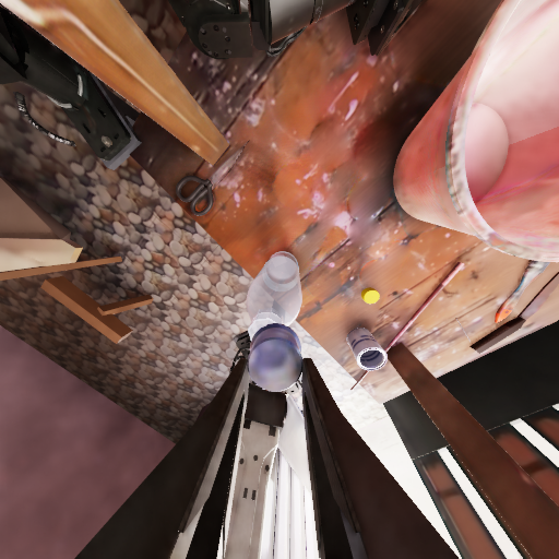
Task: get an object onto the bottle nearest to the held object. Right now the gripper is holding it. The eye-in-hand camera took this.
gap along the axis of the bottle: 0.016 m
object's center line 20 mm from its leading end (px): (275, 365)
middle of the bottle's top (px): (265, 333)
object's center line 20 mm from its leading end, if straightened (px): (271, 374)
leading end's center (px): (275, 348)
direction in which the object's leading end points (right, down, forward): [-0.01, -0.04, 1.00]
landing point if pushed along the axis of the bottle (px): (277, 332)

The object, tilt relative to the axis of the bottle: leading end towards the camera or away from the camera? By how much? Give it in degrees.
away, 16 degrees

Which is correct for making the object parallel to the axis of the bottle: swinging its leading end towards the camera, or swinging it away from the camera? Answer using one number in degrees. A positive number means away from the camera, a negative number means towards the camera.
-16
